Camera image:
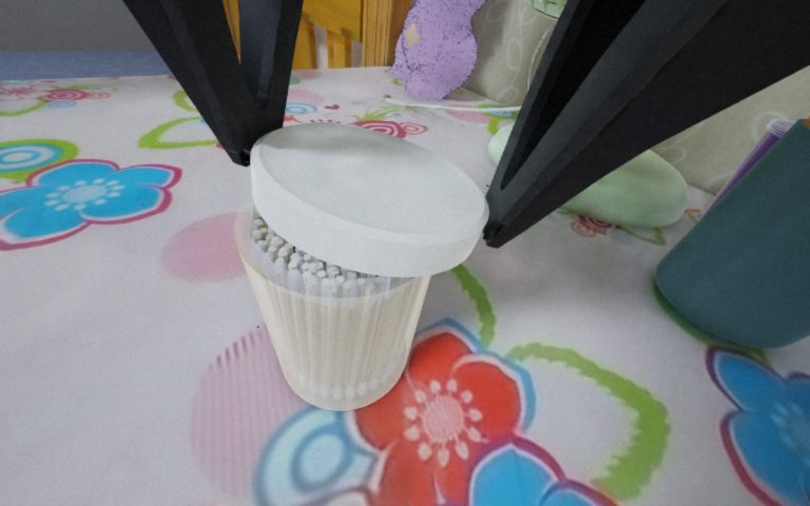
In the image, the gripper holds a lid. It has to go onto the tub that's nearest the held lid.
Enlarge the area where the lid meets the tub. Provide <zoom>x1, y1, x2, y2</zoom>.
<zoom>110, 46, 570, 506</zoom>
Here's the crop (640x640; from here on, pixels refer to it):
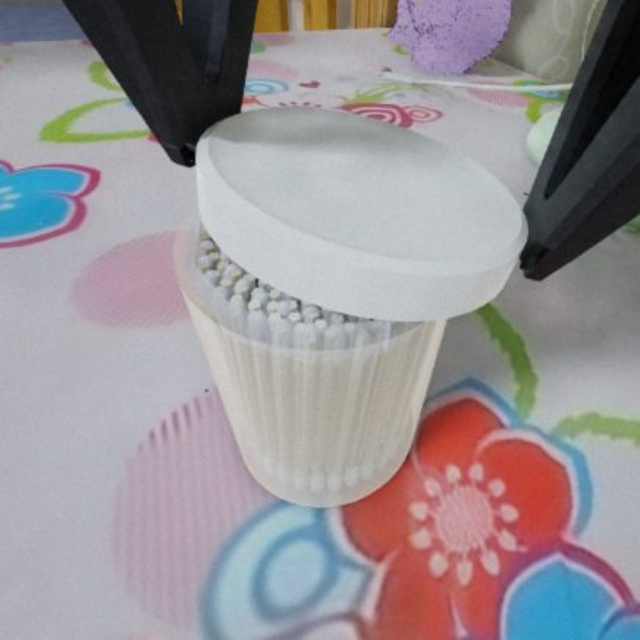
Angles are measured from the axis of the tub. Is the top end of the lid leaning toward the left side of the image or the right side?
Right side
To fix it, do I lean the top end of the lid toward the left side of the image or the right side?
Left side
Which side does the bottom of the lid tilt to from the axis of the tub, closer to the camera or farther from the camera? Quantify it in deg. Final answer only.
4.6° closer
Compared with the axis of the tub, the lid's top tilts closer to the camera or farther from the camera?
farther
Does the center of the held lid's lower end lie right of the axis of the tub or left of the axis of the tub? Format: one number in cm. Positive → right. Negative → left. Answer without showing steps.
0.71
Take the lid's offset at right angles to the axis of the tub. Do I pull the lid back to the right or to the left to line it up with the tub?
left
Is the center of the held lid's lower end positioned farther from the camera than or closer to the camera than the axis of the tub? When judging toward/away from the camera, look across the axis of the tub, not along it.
closer
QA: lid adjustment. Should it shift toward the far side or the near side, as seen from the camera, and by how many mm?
Far side, 2.4 mm
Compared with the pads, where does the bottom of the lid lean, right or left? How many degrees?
0.7° left
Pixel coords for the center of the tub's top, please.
[328, 234]
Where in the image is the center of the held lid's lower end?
[367, 214]
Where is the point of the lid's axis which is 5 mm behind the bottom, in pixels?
[372, 189]
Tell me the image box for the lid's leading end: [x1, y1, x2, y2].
[199, 147, 509, 322]
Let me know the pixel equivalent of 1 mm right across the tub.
5.2
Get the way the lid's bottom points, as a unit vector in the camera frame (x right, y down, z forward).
[-0.27, 0.76, 0.60]
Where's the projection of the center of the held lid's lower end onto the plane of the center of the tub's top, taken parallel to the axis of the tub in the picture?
[364, 244]
